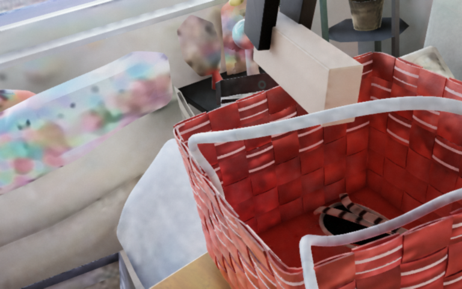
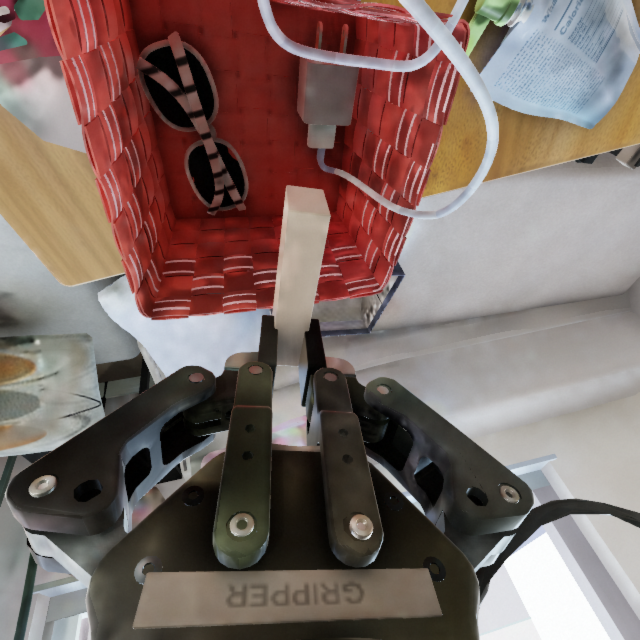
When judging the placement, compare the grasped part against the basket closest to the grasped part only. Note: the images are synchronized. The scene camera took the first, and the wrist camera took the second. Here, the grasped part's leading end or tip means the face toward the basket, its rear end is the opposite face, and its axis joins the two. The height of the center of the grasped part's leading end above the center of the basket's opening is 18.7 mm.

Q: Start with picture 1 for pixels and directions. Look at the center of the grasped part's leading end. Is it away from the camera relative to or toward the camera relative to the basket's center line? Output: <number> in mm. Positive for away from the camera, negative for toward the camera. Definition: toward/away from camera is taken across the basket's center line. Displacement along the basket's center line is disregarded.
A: +22.4
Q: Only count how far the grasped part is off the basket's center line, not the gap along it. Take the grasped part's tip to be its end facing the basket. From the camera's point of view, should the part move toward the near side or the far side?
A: Toward the near side.
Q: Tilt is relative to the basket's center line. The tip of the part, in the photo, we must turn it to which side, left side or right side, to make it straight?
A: right
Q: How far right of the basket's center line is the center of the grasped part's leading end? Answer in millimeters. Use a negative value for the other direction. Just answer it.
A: -19.8
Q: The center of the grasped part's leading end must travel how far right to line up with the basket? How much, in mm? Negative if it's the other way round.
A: +19.8
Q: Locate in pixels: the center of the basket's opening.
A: x=347, y=142
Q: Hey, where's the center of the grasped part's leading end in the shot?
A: x=297, y=87
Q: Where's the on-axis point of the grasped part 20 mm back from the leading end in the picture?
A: x=301, y=45
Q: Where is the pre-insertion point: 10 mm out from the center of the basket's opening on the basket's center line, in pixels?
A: x=346, y=122
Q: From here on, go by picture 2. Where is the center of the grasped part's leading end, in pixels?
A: x=293, y=269
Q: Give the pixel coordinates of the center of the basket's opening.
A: x=276, y=188
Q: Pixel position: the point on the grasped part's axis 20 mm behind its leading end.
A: x=295, y=294
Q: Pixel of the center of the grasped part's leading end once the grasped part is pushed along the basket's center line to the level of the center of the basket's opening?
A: x=286, y=245
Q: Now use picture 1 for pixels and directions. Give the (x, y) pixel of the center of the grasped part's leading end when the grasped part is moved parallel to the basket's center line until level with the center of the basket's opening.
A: x=301, y=122
